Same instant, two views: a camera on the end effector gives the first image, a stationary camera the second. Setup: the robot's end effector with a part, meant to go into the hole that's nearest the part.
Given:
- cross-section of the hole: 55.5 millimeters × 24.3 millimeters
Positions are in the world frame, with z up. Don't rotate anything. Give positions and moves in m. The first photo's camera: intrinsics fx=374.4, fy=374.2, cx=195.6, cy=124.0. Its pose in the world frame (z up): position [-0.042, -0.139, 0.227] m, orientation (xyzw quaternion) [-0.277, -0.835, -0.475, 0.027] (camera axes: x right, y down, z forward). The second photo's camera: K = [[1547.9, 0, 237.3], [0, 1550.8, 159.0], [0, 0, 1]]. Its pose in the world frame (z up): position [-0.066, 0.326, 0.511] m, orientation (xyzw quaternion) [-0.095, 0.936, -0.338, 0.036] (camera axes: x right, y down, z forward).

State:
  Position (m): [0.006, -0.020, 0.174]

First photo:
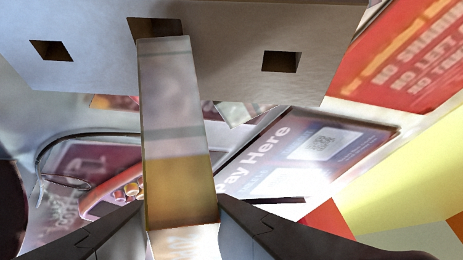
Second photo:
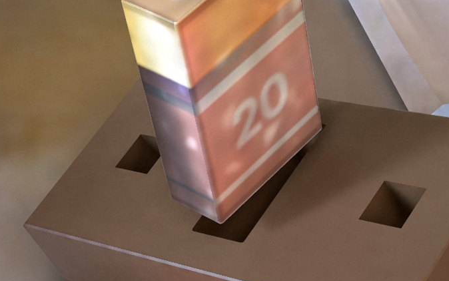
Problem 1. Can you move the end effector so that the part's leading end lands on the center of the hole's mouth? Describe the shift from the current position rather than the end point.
[-0.004, -0.003, -0.011]
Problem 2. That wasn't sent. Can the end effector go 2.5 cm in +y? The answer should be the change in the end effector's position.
[0.000, 0.025, 0.000]
